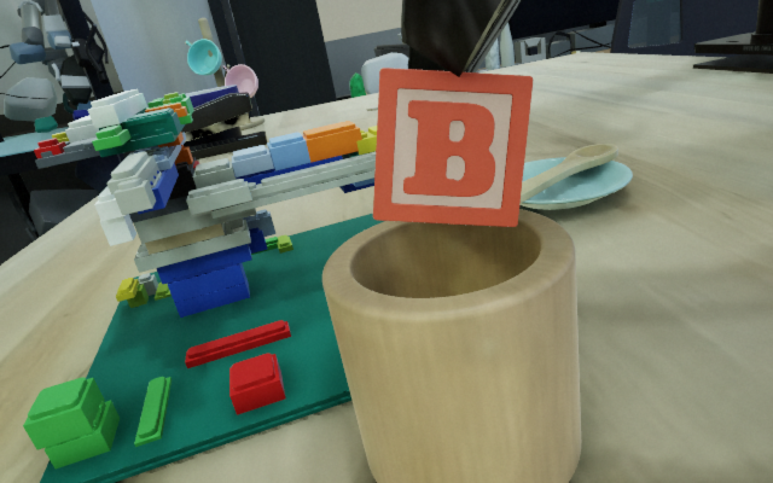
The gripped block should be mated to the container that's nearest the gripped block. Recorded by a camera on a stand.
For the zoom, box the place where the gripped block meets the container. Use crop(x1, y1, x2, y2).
crop(280, 0, 680, 400)
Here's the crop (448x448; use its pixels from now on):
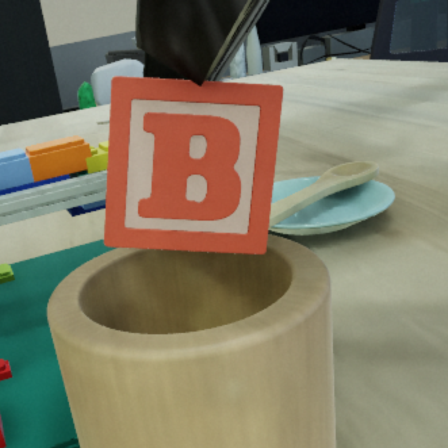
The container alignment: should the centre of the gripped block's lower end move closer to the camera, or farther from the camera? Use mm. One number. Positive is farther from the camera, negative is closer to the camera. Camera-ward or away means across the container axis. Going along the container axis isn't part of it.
0
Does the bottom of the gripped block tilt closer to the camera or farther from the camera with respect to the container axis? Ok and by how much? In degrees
12° closer
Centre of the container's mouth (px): (182, 278)
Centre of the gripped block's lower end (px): (176, 238)
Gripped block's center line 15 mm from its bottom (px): (181, 163)
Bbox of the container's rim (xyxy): [78, 238, 292, 332]
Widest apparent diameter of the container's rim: 215 px
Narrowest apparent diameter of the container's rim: 89 px
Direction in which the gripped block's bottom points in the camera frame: [-0.05, 0.98, 0.21]
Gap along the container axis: 9 mm
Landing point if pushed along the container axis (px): (182, 278)
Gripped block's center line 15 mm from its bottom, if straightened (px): (165, 166)
